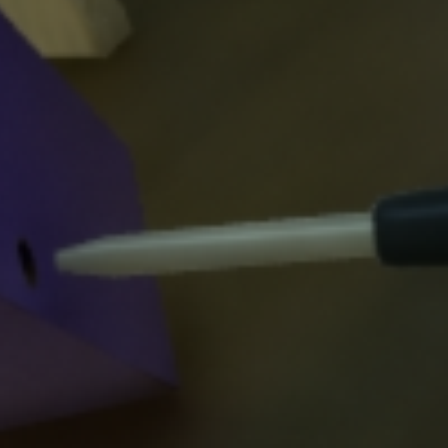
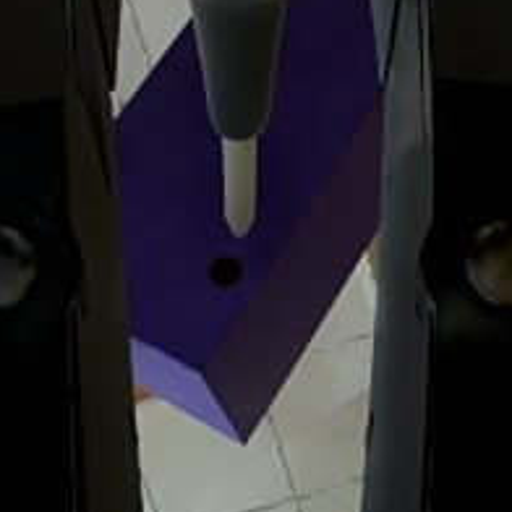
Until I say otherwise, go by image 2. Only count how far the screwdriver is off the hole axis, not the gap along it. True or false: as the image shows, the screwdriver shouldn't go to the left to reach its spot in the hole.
False

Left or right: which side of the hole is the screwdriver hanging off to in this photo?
right

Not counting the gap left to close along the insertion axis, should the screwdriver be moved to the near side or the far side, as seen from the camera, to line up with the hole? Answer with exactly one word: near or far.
near

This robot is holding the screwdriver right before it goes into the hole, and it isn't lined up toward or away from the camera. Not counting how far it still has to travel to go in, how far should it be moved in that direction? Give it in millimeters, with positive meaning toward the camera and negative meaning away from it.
+5.3 mm

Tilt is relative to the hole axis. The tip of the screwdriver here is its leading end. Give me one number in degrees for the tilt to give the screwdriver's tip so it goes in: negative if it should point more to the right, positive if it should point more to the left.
-8.9°

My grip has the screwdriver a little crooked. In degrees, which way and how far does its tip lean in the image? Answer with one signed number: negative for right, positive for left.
8.9°

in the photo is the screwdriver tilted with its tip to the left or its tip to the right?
left

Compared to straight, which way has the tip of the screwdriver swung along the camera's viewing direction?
Away from the camera
